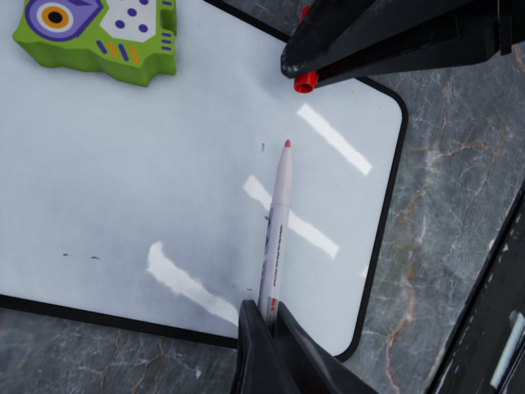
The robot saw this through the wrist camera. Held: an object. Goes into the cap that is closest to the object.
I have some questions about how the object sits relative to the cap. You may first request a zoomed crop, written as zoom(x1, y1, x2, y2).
zoom(220, 60, 360, 200)
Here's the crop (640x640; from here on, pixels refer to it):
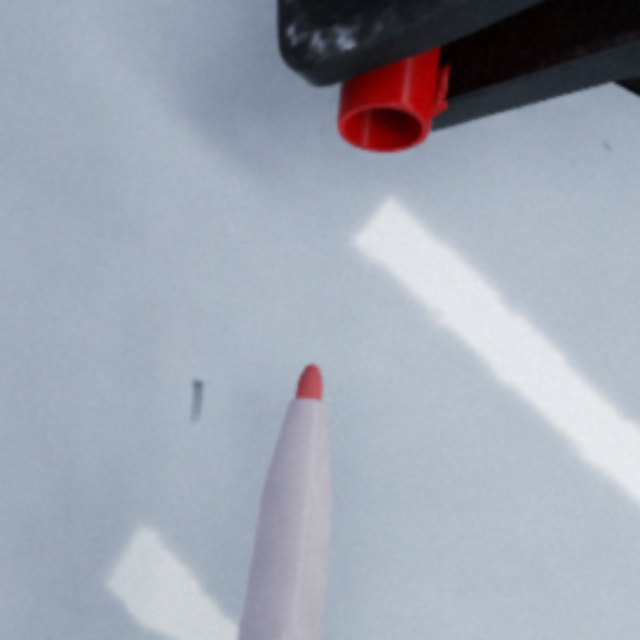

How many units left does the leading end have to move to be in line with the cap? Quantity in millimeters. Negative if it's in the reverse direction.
-4.9

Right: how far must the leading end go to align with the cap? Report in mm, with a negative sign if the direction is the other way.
4.9

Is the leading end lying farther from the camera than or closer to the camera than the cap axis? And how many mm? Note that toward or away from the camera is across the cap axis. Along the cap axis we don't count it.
0.0 mm

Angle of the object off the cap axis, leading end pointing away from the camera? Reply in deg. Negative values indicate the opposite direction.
-4.3

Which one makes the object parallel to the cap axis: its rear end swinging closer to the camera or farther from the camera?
closer
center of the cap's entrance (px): (383, 129)
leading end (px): (312, 364)
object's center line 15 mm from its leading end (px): (296, 498)
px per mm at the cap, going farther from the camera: 4.8
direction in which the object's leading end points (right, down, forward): [0.12, -0.99, 0.01]
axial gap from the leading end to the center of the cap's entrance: 27.8 mm
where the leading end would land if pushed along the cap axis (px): (339, 126)
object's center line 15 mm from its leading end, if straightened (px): (298, 497)
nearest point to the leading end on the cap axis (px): (357, 368)
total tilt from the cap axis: 4.3°
